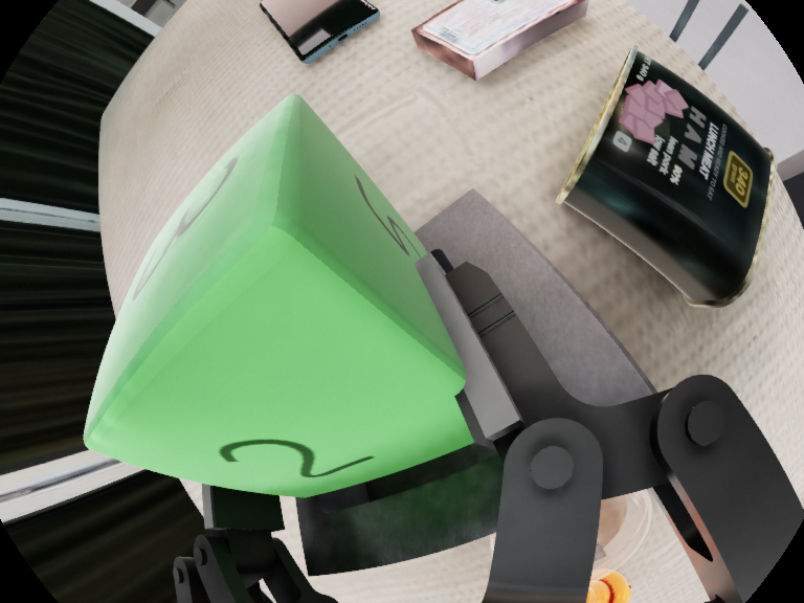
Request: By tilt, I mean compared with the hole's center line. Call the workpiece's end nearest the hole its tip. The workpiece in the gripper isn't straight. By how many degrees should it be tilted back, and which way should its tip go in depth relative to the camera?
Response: 5°, tip toward the camera
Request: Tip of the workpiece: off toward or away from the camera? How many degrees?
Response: Away, 5°
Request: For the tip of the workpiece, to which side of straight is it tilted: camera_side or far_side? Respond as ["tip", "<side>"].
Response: ["tip", "far_side"]
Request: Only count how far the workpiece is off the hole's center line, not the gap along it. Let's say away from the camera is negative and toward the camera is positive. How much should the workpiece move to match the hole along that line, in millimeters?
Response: +4 mm
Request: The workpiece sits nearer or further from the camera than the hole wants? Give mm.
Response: Further, 4 mm.
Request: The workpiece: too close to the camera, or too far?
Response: Too far
